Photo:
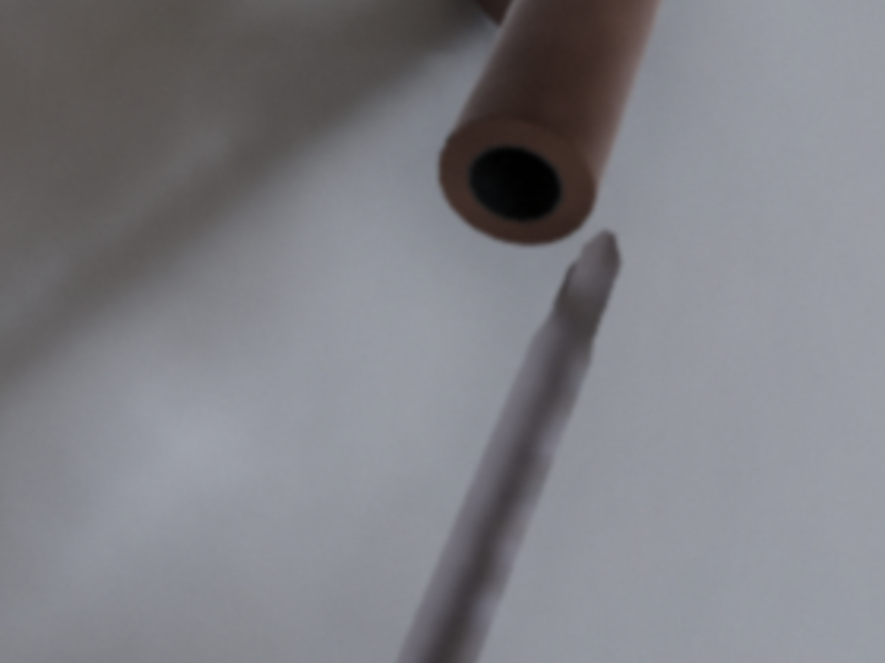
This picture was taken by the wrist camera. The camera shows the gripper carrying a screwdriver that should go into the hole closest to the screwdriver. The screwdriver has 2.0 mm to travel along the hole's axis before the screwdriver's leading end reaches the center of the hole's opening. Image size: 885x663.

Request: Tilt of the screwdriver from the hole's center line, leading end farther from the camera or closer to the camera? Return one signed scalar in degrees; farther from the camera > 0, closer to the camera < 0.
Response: -5
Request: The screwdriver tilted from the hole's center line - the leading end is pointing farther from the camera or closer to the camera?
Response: Closer
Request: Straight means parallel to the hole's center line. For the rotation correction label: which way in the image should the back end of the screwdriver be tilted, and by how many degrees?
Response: Right, 3°
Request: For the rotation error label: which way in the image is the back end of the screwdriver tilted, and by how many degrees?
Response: Left, 3°
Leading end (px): x=607, y=233
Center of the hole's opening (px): x=514, y=184
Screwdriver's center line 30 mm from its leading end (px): x=495, y=514
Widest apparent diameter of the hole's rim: 93 px
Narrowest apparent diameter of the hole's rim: 69 px
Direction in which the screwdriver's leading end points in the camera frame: [0.42, -0.67, 0.61]
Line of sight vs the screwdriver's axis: 47°
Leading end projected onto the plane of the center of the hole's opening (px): x=612, y=218
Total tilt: 6°
